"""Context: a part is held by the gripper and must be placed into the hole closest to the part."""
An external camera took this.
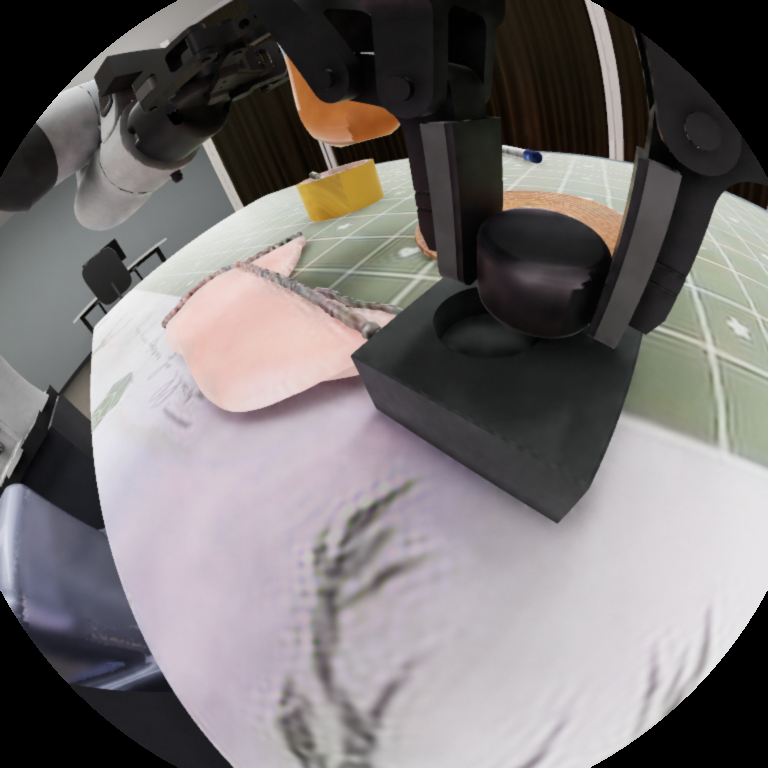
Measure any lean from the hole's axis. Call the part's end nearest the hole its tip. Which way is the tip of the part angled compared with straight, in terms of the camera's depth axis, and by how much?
Away from the camera, 7°
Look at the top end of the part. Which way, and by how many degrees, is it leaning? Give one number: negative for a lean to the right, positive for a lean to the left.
-6°
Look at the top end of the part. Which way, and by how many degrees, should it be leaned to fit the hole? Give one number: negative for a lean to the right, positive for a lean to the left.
+6°
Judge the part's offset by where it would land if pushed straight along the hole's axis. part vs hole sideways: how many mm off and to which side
12.2 mm, right
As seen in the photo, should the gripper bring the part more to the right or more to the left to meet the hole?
It should bring it more to the left.
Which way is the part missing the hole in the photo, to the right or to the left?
It's missing it to the right.
